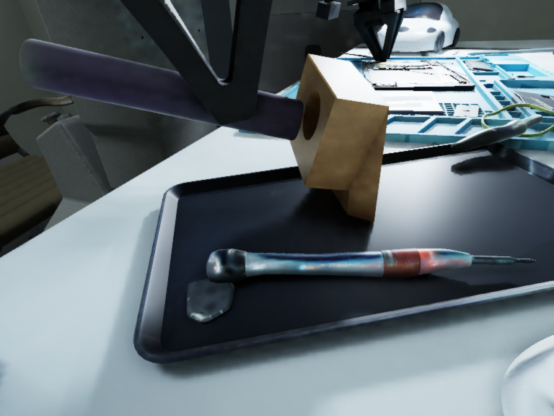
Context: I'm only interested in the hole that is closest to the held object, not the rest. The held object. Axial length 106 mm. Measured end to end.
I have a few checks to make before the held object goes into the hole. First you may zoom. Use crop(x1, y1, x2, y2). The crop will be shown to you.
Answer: crop(120, 0, 330, 210)
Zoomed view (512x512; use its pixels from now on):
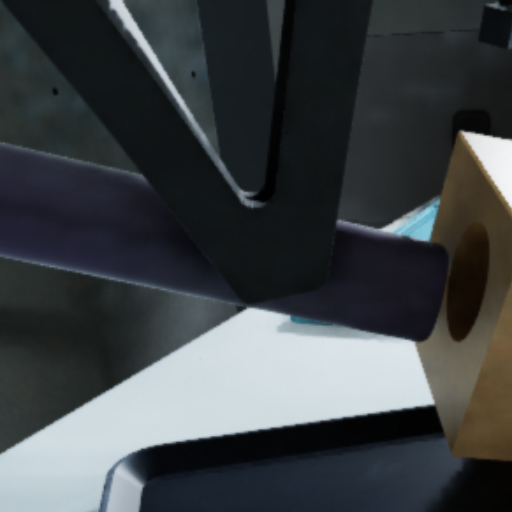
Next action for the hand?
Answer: Swing the held object's tail end 4 degrees down in the image and 6 degrees toward the camera, pivoting on its leading end. Shift the held object 2.8 mm up in the image and 2.9 mm toward the camera. Then slide it straight in.
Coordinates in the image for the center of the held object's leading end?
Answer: (435, 295)
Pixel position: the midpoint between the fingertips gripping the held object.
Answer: (277, 285)
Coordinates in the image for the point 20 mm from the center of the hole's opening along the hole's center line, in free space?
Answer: (357, 268)
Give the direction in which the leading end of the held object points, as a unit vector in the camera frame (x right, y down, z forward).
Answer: [0.97, 0.15, 0.18]
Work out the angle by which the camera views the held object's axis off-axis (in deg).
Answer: 79
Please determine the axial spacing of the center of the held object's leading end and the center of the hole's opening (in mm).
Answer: 4.6
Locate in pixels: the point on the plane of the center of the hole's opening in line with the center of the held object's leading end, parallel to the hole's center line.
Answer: (459, 298)
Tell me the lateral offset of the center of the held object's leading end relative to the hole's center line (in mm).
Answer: 4.0
